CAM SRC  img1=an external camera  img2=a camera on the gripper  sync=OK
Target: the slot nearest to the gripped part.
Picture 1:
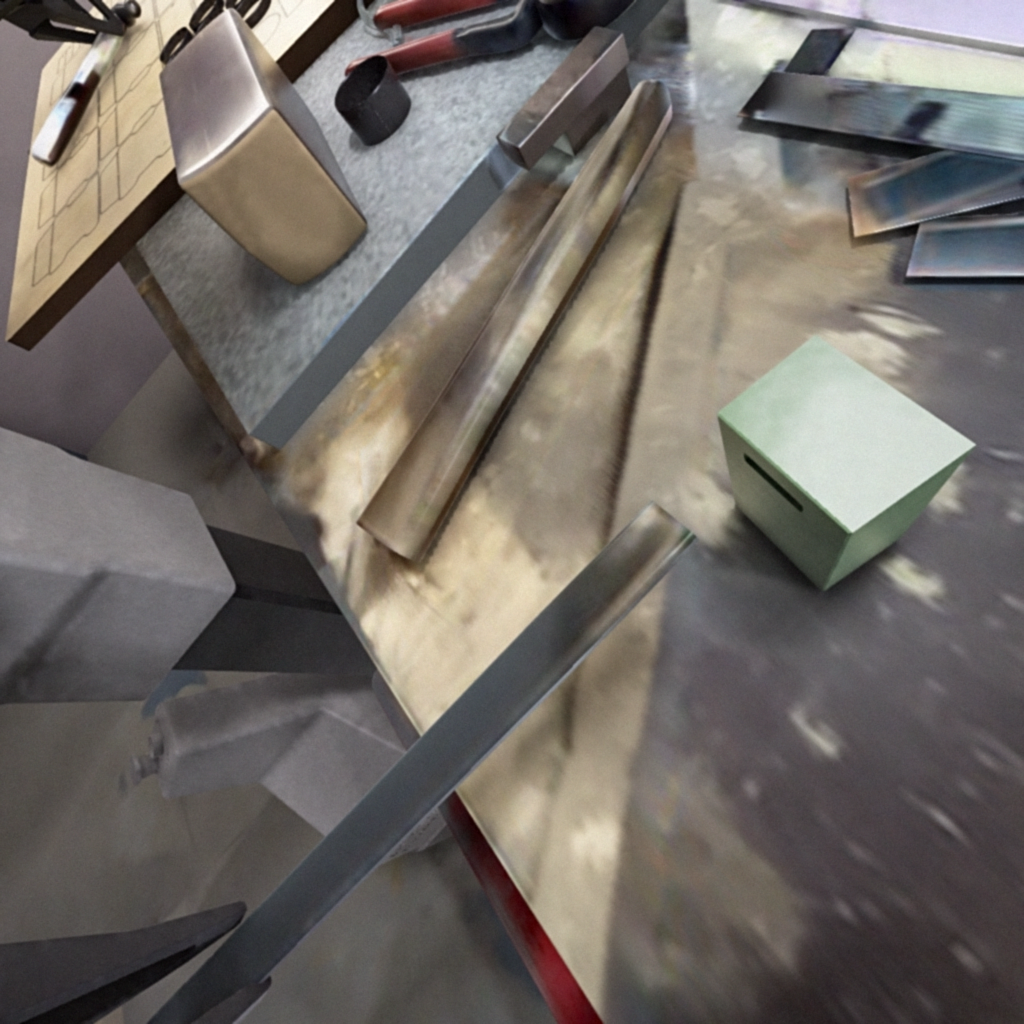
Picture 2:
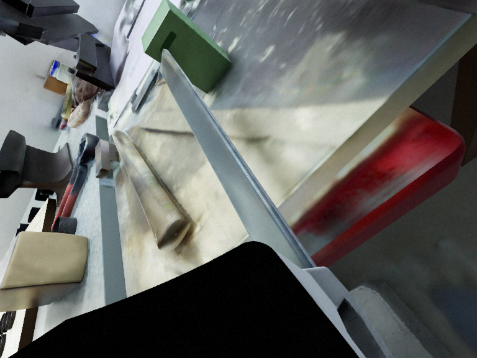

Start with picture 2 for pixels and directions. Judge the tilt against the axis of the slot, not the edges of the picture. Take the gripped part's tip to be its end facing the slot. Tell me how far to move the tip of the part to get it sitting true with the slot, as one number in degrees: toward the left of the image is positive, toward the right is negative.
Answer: -8°
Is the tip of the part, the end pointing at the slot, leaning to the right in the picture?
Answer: No
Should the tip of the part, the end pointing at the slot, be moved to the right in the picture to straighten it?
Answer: Yes
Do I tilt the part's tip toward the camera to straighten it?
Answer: Yes.
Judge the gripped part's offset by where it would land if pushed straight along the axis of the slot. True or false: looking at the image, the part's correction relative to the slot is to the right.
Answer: True
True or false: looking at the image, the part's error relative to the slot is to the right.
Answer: False
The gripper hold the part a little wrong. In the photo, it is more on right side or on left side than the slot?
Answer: Left side
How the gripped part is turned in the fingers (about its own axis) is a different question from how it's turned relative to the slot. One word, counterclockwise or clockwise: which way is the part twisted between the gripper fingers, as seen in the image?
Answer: counterclockwise
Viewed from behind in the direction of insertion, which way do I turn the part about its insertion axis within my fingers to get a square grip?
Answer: Clockwise
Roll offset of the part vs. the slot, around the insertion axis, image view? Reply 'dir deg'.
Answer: ccw 20
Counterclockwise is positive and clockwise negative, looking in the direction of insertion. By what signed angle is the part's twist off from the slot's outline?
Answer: +20°
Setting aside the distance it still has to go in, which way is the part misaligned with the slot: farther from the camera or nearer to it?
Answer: Farther
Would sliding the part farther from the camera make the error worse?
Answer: Yes
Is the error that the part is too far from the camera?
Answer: Yes
